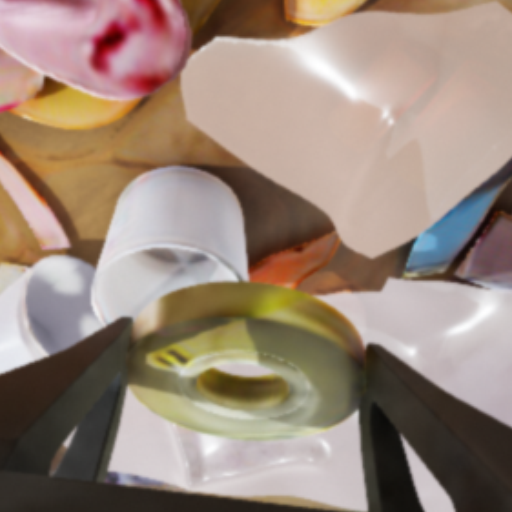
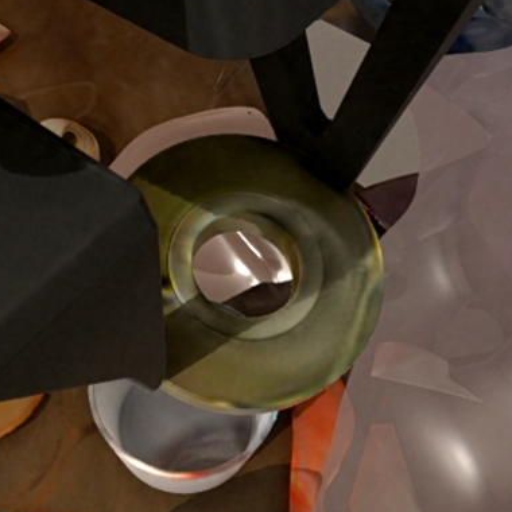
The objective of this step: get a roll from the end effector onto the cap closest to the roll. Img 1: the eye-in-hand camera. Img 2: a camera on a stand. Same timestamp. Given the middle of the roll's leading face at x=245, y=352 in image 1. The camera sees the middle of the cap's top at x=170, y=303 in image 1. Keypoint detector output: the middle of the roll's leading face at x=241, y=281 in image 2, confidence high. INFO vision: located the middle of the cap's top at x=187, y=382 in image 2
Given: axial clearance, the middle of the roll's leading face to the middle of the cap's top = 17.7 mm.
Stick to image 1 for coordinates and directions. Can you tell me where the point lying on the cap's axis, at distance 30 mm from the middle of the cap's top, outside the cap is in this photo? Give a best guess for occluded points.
x=160, y=397
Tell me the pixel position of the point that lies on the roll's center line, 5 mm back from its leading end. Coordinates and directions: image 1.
x=244, y=370
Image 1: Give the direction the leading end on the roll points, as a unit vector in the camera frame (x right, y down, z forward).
[0.11, -0.73, 0.68]
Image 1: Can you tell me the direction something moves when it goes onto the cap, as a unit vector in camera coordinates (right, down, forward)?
[0.04, -0.64, 0.77]
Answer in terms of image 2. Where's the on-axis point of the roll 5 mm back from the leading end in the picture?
x=244, y=272
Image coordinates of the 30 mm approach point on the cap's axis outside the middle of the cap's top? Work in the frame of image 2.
x=189, y=330
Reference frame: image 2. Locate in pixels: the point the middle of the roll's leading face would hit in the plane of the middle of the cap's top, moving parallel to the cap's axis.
x=234, y=315
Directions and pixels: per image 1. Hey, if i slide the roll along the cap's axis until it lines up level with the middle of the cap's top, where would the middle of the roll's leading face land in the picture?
x=244, y=300
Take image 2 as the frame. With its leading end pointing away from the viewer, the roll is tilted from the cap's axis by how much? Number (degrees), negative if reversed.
7
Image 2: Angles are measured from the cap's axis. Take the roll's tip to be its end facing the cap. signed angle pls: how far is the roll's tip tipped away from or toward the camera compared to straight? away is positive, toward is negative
+7°
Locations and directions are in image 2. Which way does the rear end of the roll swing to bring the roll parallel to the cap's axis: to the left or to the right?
Left
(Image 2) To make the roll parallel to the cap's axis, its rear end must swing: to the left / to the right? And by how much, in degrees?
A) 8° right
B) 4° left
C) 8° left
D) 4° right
B
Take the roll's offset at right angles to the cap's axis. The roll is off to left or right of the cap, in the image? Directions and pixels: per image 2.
Right
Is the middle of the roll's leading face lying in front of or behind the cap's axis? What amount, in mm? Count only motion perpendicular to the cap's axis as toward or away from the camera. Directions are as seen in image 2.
18.2 mm behind
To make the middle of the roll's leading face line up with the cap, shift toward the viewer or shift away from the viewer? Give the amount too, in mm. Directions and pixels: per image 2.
18.2 mm toward
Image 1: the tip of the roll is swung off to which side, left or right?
right
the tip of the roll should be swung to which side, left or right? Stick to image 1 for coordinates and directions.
left
